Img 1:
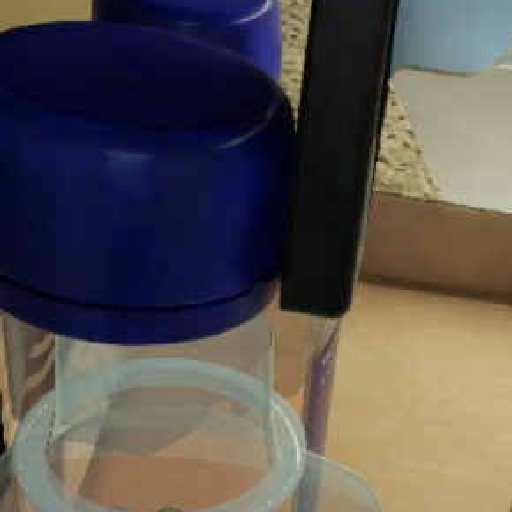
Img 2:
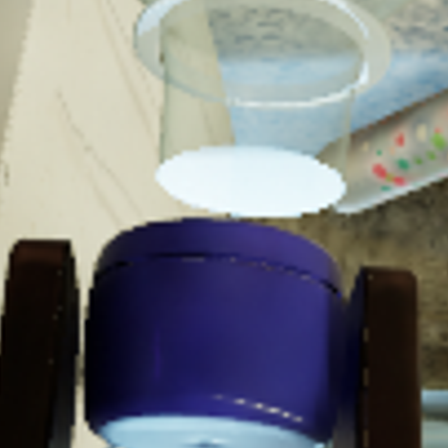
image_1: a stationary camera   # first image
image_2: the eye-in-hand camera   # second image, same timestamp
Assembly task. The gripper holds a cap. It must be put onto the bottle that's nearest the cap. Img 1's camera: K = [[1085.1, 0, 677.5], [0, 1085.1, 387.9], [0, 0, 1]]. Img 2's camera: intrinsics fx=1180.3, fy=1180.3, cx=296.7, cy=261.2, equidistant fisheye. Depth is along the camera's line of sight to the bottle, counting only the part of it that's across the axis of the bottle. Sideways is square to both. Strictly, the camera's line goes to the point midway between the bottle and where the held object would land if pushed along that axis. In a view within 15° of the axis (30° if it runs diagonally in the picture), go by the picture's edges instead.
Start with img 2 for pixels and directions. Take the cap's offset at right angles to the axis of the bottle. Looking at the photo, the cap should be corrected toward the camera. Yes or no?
Yes
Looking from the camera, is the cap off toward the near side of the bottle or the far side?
Far side
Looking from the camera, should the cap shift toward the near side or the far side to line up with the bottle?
Near side
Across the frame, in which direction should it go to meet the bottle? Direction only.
right
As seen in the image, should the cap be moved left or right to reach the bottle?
Right
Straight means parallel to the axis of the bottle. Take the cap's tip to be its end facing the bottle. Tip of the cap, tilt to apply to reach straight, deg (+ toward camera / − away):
3.9°
